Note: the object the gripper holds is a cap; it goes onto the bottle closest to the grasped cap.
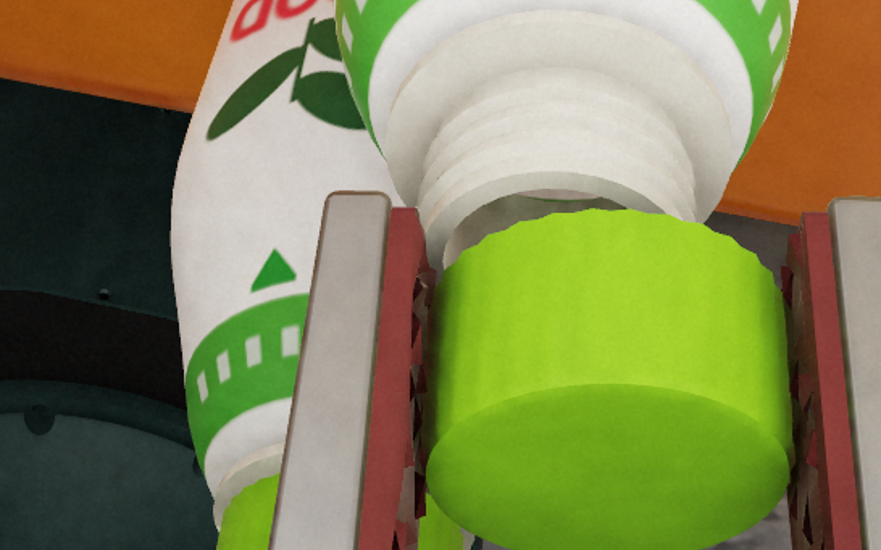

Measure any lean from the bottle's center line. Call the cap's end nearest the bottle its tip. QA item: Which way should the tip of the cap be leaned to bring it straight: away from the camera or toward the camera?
The tip should be leaned 5° away from the camera.
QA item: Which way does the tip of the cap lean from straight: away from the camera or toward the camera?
The tip leans 5° toward the camera.
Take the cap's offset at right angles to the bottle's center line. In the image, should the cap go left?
Yes
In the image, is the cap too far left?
No
